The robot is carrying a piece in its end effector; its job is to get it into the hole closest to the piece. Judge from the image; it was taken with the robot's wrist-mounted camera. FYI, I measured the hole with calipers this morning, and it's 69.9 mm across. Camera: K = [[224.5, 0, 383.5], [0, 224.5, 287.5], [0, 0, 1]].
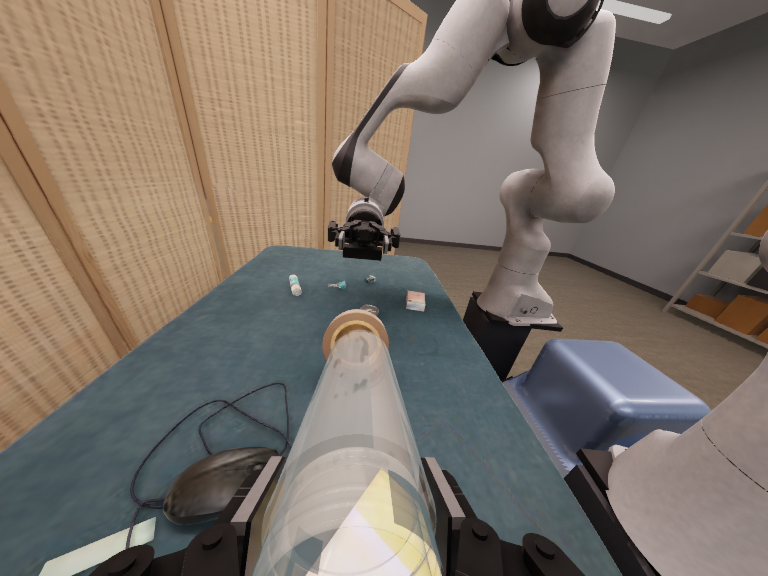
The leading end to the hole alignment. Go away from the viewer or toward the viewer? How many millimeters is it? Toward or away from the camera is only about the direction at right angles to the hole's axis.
Away, 21 mm

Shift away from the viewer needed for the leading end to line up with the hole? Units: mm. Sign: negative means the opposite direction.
21

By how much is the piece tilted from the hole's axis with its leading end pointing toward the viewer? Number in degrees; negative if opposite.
1.2

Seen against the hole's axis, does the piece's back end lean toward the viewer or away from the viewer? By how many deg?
Away, 1.2 degrees
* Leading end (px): x=359, y=357
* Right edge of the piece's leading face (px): x=388, y=358
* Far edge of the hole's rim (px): x=354, y=366

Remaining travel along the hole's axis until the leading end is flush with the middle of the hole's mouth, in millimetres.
Hard to tell from this far: about 105 to 144 mm. A closer look would settle it.
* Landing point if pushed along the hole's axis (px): x=360, y=332
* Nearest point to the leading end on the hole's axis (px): x=353, y=375
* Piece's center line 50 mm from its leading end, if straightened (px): x=359, y=378
